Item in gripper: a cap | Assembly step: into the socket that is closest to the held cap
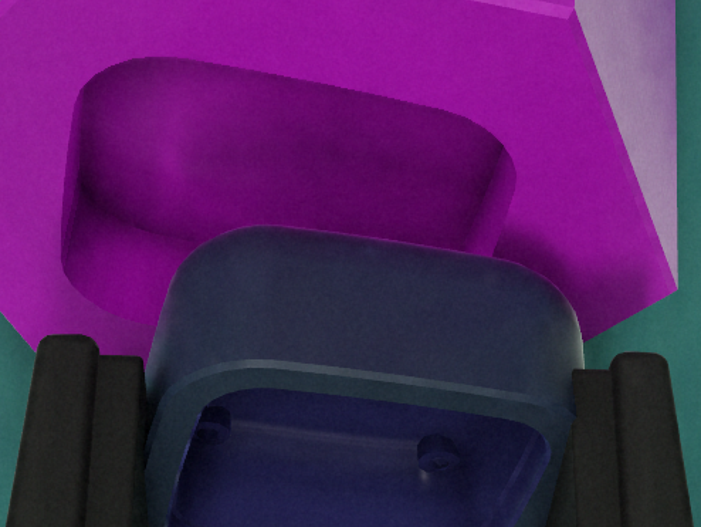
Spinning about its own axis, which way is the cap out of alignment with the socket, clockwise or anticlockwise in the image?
It's out clockwise.
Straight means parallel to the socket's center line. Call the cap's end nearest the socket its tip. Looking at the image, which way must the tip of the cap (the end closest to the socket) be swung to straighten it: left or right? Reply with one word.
right
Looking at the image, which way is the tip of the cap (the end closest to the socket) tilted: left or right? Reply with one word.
left
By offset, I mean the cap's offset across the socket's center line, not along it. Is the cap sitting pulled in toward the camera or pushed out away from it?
Pushed out away from the camera, 8.4 mm.
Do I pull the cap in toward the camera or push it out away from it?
Pull it in toward the camera, 8.4 mm.
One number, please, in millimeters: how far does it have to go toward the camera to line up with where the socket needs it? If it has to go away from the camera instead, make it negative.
+8.4 mm
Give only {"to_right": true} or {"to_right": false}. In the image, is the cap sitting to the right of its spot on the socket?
{"to_right": true}
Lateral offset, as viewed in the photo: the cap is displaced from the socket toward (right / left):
Right
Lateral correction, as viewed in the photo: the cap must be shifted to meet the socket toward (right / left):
Left
